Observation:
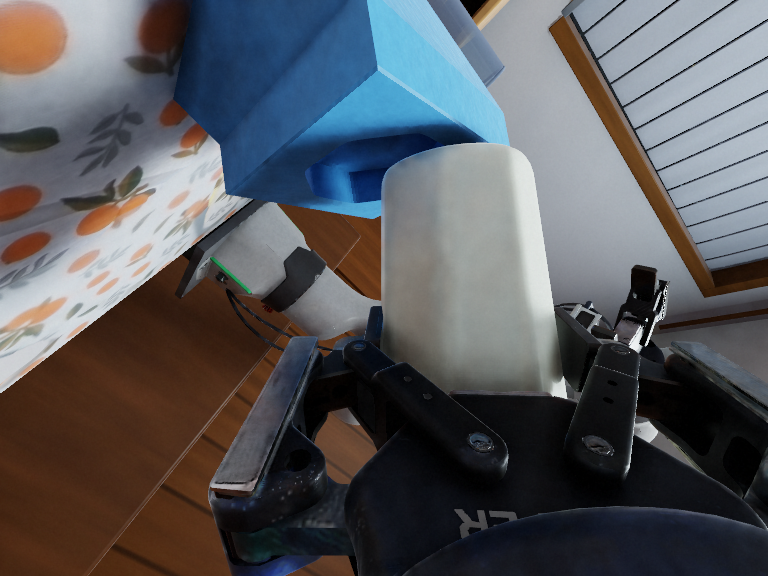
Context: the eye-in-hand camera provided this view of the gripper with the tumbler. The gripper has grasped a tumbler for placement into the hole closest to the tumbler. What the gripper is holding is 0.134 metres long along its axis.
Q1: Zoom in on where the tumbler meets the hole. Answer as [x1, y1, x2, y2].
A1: [298, 20, 768, 490]
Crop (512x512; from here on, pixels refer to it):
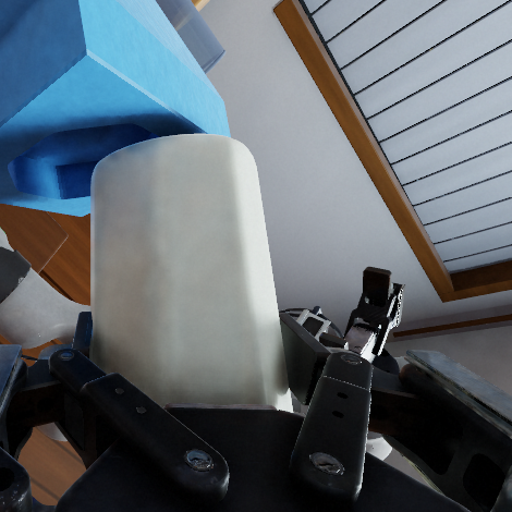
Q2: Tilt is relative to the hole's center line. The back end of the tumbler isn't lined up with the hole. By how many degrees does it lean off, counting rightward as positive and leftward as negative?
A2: -5.5°
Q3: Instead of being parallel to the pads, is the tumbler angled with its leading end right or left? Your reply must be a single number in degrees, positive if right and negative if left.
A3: -4.2
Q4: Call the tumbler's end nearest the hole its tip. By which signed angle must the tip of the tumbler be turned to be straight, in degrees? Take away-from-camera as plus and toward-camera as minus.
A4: +4.8°
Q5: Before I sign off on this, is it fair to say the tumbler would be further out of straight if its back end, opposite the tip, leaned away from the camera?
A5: Yes
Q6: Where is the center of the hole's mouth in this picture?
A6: (89, 169)
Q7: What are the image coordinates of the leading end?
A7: (166, 163)
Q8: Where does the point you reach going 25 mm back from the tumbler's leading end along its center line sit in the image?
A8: (170, 221)
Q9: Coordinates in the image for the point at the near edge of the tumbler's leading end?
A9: (171, 132)
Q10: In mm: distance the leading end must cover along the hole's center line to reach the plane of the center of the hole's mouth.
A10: 5 mm
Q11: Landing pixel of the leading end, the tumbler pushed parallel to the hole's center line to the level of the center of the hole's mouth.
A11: (164, 152)
